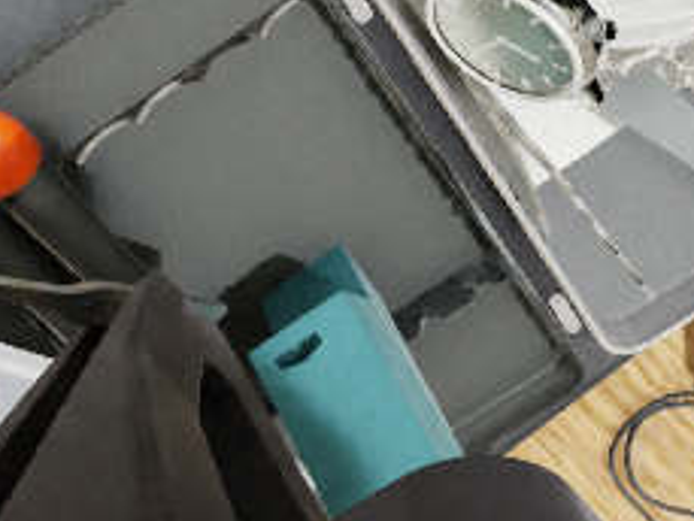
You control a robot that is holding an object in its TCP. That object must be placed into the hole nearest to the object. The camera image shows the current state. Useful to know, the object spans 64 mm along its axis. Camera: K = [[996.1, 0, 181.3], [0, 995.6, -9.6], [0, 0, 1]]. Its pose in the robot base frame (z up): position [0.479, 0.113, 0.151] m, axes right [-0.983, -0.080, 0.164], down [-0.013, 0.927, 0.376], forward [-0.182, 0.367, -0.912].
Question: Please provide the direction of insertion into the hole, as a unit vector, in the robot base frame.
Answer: [-0.60, 0.59, -0.54]
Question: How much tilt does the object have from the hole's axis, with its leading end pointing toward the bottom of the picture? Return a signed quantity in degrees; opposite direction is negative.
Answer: -1
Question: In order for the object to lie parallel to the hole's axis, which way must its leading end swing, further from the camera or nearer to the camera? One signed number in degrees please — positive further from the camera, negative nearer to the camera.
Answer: 0
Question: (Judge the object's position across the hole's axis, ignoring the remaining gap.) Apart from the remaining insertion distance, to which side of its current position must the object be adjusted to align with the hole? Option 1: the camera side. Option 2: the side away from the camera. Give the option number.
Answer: 1
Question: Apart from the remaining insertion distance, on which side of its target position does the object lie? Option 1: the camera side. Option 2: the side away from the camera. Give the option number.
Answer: 2
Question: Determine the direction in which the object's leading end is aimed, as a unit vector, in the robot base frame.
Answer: [-0.61, 0.58, -0.54]
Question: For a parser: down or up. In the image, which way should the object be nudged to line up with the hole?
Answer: down
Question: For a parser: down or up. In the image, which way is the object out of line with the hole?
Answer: up
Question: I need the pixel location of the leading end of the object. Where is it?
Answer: (212, 322)
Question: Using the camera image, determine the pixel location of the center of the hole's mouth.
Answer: (299, 353)
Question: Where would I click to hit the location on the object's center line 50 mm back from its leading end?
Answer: (11, 291)
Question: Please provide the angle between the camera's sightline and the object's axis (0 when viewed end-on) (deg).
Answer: 26 degrees
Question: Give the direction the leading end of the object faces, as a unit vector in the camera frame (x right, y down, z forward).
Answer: [0.46, 0.34, 0.82]
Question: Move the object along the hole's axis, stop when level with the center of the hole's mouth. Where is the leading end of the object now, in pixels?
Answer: (254, 329)
